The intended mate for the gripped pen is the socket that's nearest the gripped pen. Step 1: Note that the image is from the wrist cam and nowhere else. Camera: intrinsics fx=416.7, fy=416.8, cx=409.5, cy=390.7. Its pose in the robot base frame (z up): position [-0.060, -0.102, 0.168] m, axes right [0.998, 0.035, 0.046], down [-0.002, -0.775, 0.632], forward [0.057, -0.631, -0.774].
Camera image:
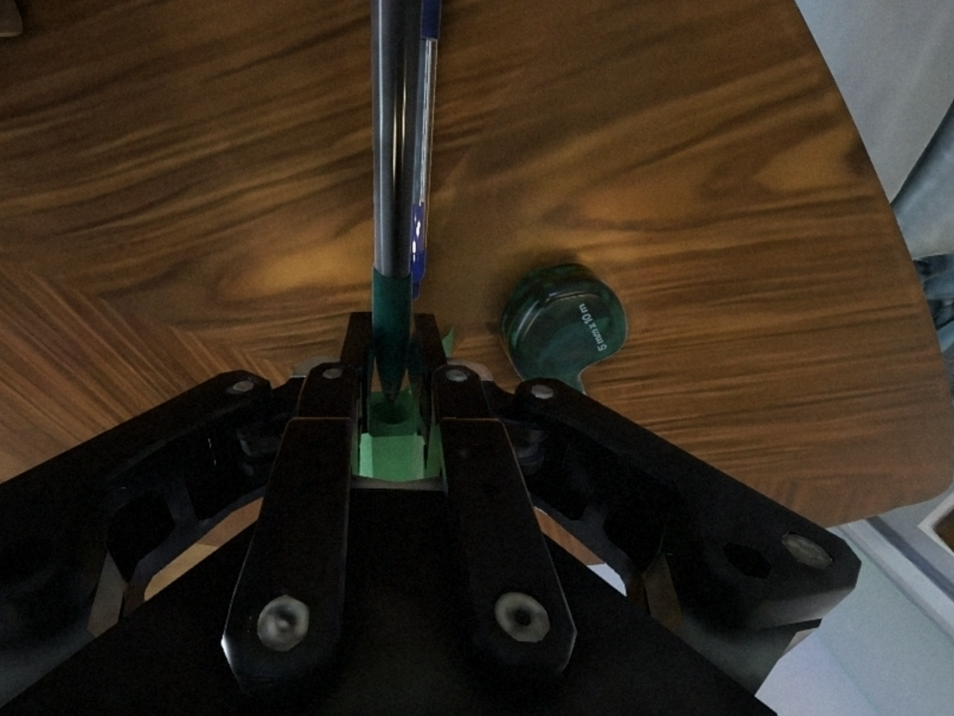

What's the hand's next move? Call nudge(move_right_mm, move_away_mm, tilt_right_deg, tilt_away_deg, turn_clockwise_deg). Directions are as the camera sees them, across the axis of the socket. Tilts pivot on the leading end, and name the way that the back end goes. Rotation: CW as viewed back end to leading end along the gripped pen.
nudge(-0.1, -4.6, -1, 7, 0)
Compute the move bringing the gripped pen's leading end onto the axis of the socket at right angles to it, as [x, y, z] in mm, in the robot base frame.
[-0.1, 0.0, 4.6]
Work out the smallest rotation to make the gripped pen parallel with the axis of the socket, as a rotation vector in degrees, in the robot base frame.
[-7, 0, 1]
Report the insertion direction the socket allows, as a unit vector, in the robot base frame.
[0.00, -1.00, 0.00]
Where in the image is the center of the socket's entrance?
(390, 412)
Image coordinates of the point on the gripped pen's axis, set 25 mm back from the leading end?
(391, 346)
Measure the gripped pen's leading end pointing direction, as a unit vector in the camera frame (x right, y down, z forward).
[-0.05, 0.69, 0.72]
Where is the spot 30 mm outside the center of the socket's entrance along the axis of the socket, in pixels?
(390, 338)
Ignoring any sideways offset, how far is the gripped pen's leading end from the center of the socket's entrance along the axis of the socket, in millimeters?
1.4 mm
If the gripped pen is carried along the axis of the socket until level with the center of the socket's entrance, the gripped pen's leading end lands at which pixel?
(390, 403)
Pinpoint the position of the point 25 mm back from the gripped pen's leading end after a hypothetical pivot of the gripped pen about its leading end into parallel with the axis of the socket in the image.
(390, 340)
